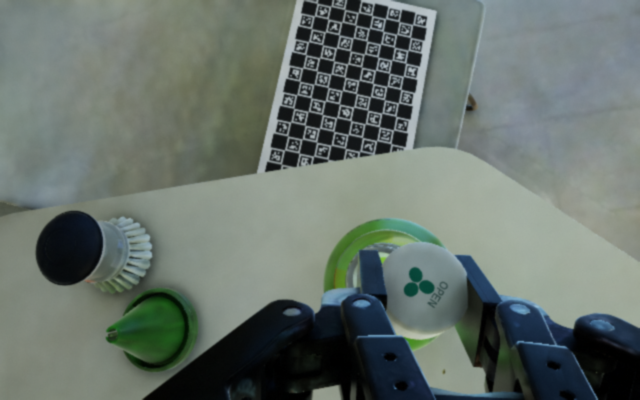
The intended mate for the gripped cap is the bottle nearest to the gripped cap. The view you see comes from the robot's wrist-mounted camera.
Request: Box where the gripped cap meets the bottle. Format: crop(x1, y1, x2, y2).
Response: crop(330, 190, 540, 400)
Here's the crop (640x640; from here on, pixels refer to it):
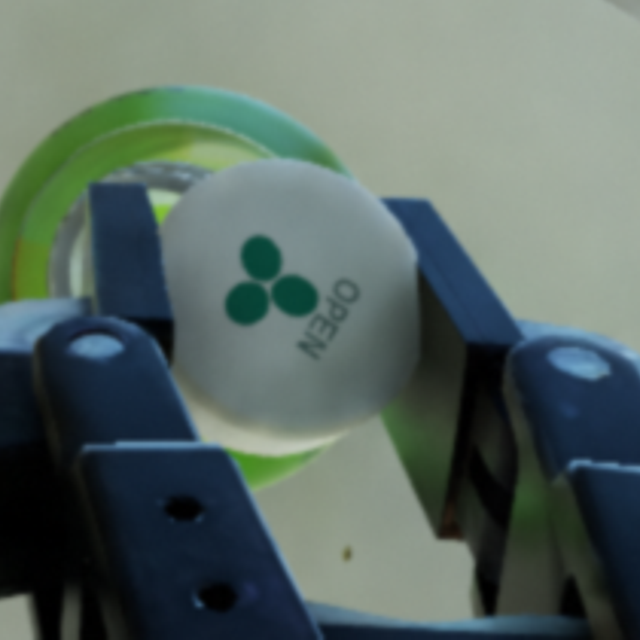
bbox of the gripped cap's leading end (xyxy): [129, 196, 389, 456]
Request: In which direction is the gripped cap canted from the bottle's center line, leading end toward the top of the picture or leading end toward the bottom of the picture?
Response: down
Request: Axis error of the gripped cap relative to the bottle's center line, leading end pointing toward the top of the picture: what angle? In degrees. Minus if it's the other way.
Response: -10
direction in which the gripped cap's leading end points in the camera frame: [0.02, 0.37, 0.93]
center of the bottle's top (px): (152, 273)
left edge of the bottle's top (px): (51, 274)
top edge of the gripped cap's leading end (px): (249, 196)
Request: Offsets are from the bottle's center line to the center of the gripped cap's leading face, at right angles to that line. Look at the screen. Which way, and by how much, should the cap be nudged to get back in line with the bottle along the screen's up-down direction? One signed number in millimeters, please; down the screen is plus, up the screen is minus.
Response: -6.0 mm
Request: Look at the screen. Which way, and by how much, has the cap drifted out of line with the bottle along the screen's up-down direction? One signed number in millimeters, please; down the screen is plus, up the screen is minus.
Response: +6.0 mm
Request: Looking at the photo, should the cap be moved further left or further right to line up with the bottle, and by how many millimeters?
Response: Further left, 12.7 mm
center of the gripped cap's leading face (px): (259, 322)
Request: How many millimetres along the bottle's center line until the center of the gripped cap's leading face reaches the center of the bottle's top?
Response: Can't tell exactly from nearly end-on: probably 0 to 10 mm. A look from the side would help.
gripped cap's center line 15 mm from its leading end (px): (283, 296)
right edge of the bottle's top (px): (256, 272)
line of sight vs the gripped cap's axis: 14°
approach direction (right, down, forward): [0.20, 0.20, 0.96]
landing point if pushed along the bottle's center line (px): (259, 322)
